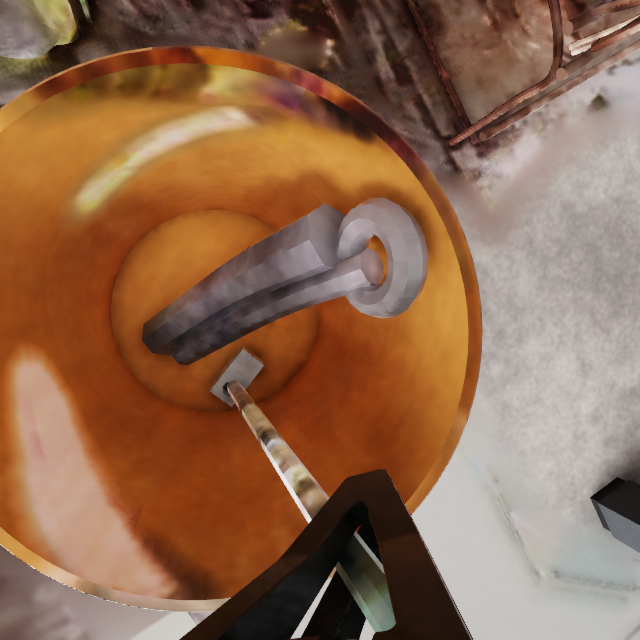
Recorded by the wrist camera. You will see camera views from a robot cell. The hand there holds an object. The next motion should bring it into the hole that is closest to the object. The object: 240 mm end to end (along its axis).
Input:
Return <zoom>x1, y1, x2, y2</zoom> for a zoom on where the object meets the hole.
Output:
<zoom>180, 340, 280, 440</zoom>
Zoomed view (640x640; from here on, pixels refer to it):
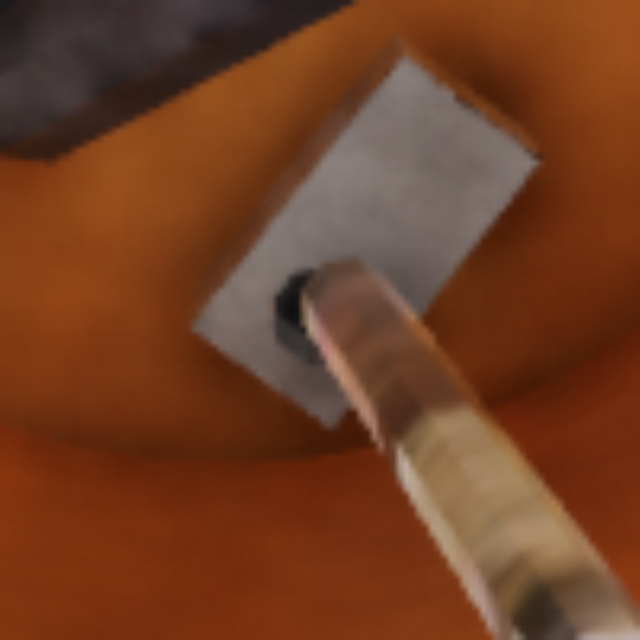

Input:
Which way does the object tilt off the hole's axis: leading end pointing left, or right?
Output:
Left

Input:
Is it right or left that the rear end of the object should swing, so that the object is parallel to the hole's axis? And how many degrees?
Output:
Left, 7°

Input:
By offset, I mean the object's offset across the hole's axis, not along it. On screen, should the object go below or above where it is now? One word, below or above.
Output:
below
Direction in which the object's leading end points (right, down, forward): [-0.35, -0.07, 0.94]
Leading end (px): (344, 299)
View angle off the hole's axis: 12°
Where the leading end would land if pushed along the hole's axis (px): (344, 297)
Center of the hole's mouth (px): (319, 316)

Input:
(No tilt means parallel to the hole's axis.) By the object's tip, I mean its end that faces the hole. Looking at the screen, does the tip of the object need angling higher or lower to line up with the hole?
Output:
Lower

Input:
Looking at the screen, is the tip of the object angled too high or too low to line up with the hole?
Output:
Too high

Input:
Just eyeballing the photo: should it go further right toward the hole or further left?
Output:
It should go further left.
